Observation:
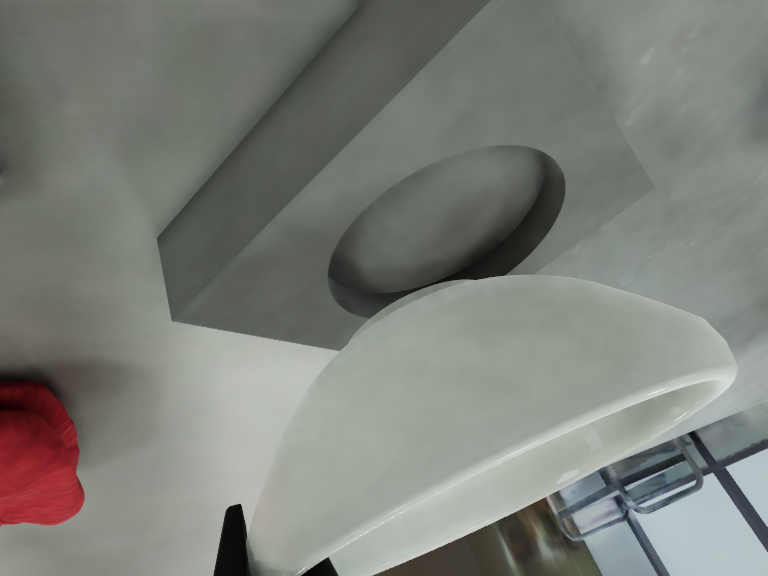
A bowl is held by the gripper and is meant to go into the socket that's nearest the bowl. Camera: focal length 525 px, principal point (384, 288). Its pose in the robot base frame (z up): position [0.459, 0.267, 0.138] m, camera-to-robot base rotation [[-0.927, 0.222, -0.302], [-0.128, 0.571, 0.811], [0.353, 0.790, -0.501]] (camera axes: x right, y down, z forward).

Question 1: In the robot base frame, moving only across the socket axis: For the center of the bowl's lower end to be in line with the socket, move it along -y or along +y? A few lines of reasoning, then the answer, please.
Move right ≈ 19.6 mm, along [-0.90, -0.44, 0.00]
Move farther from the camera ≈ 5.4 mm, along [-0.44, 0.90, 0.00]
y: 19.6 × -0.44 + 5.4 × 0.9 = -3.8 mm
Answer: -y
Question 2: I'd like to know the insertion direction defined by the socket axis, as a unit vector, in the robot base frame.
[0.00, 0.00, -1.00]
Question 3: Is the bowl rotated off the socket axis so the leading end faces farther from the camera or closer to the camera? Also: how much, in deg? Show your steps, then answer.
If it were straight, the bowl would be seen about 66° from end-on
It's seen about 66° from end-on
Its tail end leans 66 - 66 = 0°
Answer: 0°
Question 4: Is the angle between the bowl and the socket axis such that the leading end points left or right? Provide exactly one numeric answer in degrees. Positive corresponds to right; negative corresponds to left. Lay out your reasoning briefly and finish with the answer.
Leading end at (420, 330)
50 mm back along its center line: (503, 495)
If it were straight, that would be at (498, 497)
The difference has a component of 4.9 px right
At about 4.0 px/mm, that's 4.9 / 4.0 = 1.2 mm
Its tail end leans asin(1.2 / 50) = 1° that way, so its leading end points left
Answer: -1
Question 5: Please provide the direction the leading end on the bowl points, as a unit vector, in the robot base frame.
[0.03, 0.00, -1.00]
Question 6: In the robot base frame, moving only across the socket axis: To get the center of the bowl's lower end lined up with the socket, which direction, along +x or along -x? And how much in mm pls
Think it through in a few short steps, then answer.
Move right ≈ 19.6 mm, along [-0.90, -0.44, 0.00]
Move farther from the camera ≈ 5.4 mm, along [-0.44, 0.90, 0.00]
x: 19.6 × -0.9 + 5.4 × -0.44 = -20.0 mm
Answer: -x, 20.0 mm
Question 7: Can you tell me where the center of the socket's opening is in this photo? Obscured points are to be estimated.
(449, 246)
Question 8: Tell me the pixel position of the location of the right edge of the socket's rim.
(565, 187)
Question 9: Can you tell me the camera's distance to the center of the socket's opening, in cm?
17.3 cm
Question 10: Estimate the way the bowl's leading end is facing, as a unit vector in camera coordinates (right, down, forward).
[-0.38, -0.78, 0.50]
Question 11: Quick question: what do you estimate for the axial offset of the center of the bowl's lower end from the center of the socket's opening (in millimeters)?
24.6 mm
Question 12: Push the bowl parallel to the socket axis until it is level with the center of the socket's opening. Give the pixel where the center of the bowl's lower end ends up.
(391, 266)
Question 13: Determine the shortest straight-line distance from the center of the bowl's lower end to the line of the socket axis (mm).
20.3 mm
